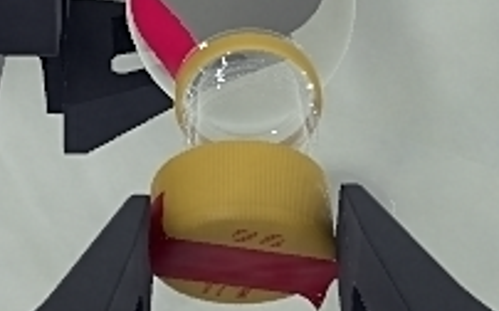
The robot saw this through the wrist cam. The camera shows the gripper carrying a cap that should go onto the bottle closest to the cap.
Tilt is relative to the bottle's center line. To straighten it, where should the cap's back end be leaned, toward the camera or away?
It should be leaned toward the camera.
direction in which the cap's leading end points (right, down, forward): [0.00, -0.69, 0.72]
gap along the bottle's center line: 19.8 mm
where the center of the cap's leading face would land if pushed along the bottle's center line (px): (237, 122)
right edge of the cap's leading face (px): (329, 190)
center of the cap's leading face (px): (239, 193)
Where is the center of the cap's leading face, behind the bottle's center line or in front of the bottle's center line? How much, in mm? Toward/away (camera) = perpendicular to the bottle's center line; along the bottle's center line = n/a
in front, 4.9 mm
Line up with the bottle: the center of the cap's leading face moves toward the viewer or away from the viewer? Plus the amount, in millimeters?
away, 4.9 mm
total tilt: 16°
